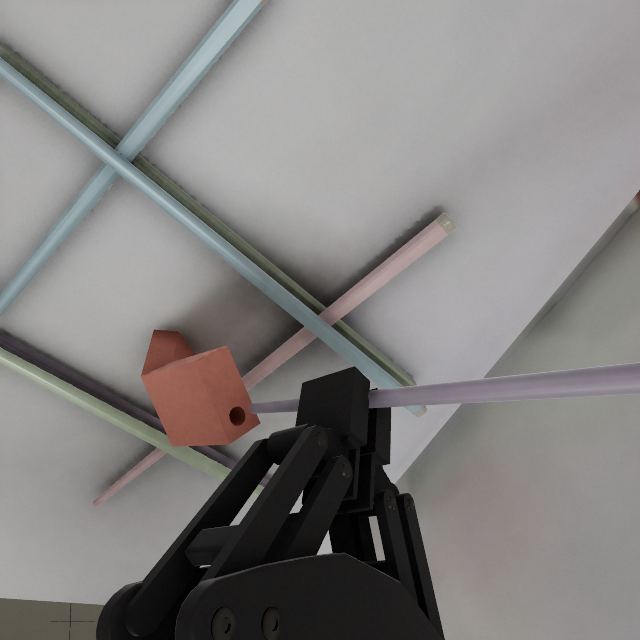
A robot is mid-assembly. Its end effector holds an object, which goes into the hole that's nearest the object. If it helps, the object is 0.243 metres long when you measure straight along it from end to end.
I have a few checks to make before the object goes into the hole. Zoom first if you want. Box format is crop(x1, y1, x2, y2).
crop(210, 360, 320, 470)
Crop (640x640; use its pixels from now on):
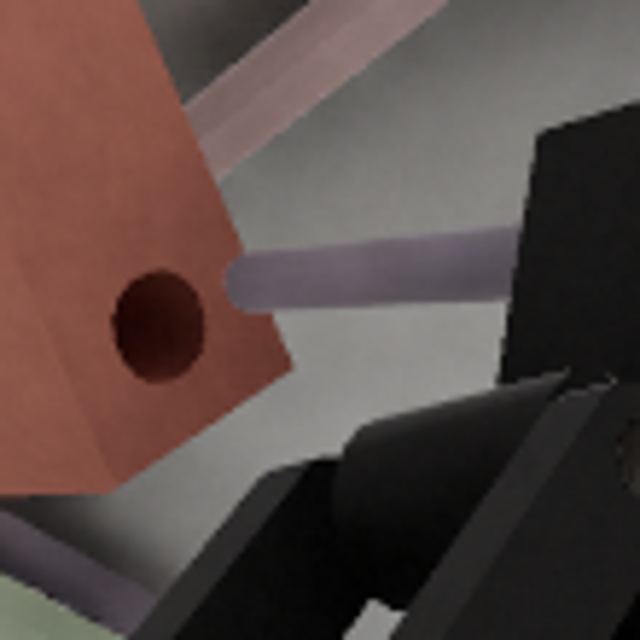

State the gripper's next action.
Swing the object's rear end 6° towards the camera, pivoting on its leading end. Shift the object 2.0 mm down in the image. Then push it straight in.

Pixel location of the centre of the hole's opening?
(159, 326)

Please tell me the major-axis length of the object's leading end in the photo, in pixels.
63

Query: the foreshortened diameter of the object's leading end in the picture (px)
46

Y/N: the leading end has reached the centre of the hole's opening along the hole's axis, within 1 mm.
No

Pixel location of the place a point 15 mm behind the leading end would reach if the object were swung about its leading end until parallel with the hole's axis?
(398, 263)

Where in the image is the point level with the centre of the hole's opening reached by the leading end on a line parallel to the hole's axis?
(158, 292)

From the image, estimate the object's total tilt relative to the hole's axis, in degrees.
7
